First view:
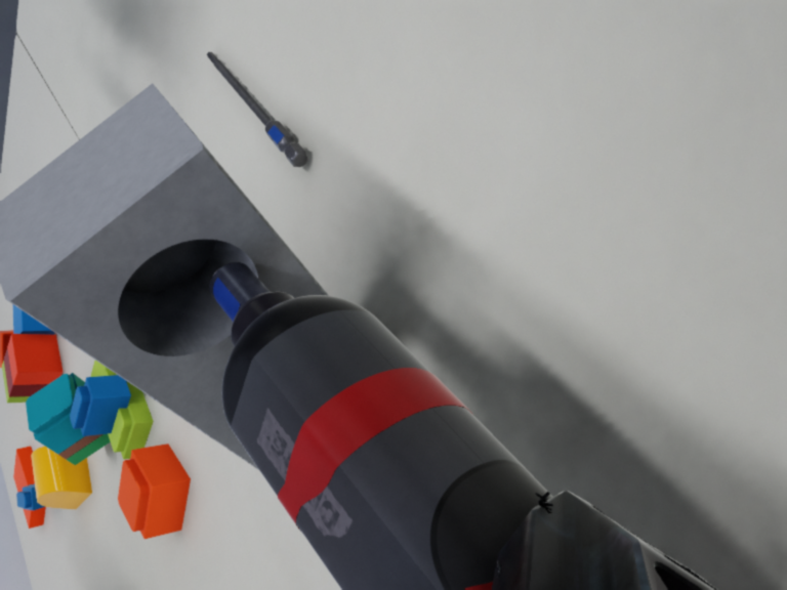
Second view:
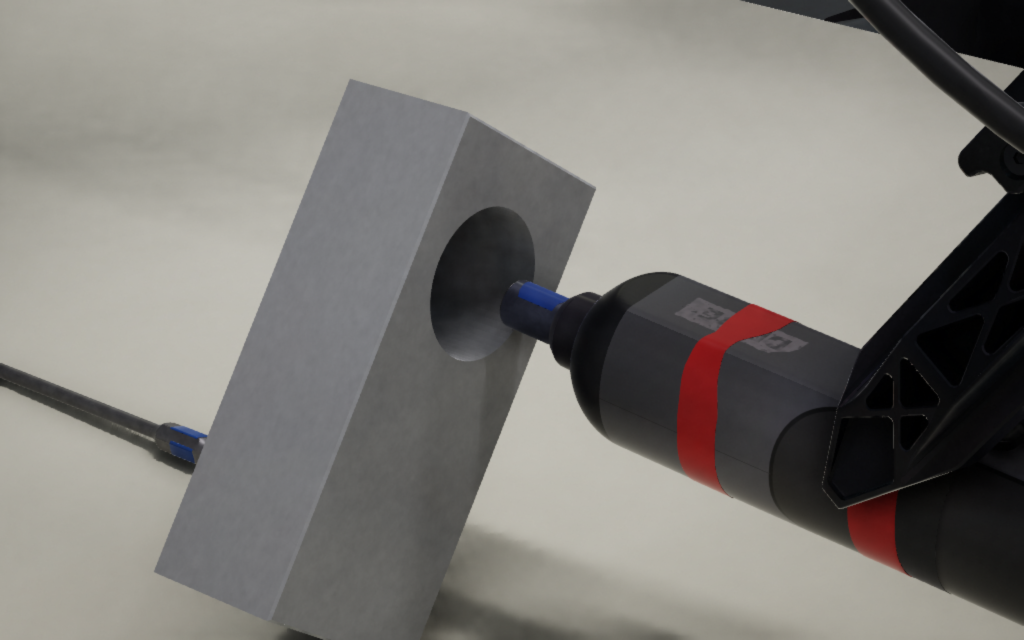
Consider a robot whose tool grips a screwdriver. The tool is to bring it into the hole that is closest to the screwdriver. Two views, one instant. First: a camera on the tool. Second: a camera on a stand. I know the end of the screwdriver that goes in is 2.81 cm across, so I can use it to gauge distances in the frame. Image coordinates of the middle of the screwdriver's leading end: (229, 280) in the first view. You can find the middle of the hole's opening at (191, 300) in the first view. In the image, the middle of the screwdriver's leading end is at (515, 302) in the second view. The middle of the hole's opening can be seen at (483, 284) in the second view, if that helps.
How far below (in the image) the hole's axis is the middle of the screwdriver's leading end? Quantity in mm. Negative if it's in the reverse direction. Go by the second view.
1.6
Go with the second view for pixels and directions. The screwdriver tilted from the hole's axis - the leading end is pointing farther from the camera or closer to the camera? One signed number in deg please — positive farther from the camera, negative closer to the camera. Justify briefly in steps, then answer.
If it were straight, the screwdriver would be seen about 53° from end-on
It's seen about 56° from end-on
Its tail end leans 56 - 53 = 3° farther from the camera, so its leading end points closer to the camera
So: -3
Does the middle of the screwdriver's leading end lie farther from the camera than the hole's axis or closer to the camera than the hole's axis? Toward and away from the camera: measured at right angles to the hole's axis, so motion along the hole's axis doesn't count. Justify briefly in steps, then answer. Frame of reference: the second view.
The second view: leading end at (515, 302), hole at (483, 284)
The first view: leading end at (229, 280), hole at (191, 300)
Let g be the gap along the axis, d the offset away from the second view's camera, and s the offset downward in the second view
s ≈ 1.6 mm
In the second view it looks 7.4 mm out along the axis: 0.79 g + 0.61 d = 7.4
In the first view it looks 9.5 mm across the axis (right is positive): 0.95 d + 0.31 s = 9.5
Solving: g = 2.0 mm, d = 9.5 mm
So: farther
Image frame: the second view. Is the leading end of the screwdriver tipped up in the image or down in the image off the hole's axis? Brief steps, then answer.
Leading end at (515, 302)
50 mm back along its center line: (707, 385)
If it were straight, that would be at (707, 365)
The difference has a component of 19.0 px down in the image
At about 5.07 px/mm, that's 19.0 / 5.07 = 3.7 mm
Its tail end leans asin(3.7 / 50) = 4° that way, so its leading end points up in the image
So: up
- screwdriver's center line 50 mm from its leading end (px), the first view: (351, 426)
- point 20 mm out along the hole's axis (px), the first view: (224, 354)
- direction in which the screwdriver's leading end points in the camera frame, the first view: [-0.59, -0.56, 0.58]
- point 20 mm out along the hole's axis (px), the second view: (558, 308)
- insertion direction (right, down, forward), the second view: [-0.76, -0.25, 0.60]
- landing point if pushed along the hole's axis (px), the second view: (507, 300)
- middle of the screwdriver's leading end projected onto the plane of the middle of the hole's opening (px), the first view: (226, 275)
